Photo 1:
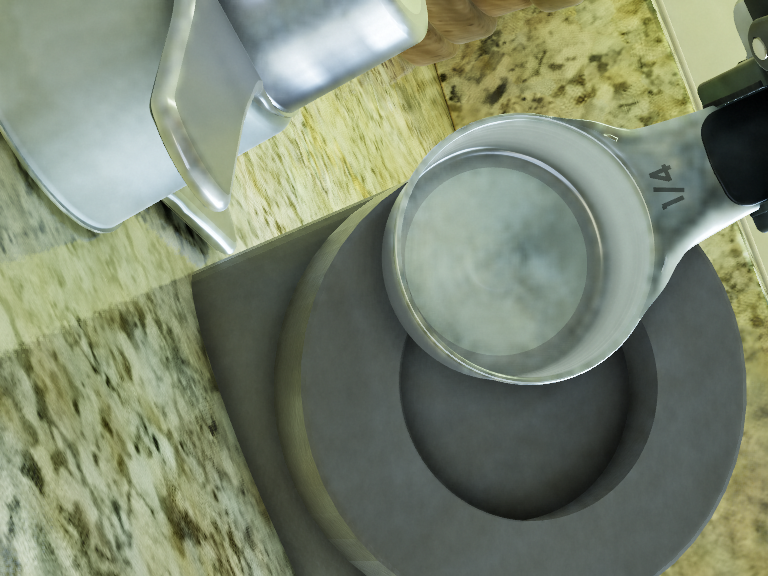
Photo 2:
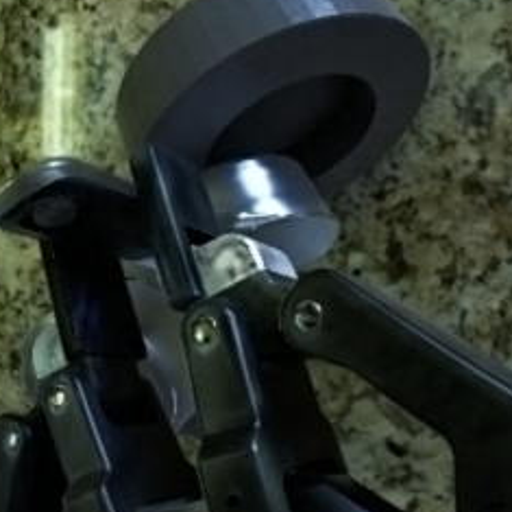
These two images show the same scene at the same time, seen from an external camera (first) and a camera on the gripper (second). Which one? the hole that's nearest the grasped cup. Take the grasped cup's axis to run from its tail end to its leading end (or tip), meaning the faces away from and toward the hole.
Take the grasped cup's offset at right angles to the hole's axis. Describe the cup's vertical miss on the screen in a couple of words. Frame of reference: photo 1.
Too far up

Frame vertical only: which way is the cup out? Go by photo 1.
Toward the top

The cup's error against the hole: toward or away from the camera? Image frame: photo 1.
Toward

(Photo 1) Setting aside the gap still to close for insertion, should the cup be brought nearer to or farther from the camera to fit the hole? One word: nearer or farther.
farther

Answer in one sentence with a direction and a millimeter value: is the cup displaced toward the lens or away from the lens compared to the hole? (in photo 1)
It is displaced 2.6 mm toward the lens.

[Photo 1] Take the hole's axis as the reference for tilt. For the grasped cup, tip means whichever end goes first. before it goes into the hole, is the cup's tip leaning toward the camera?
no

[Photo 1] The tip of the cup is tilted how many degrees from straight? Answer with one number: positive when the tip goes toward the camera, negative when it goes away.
-2.8°
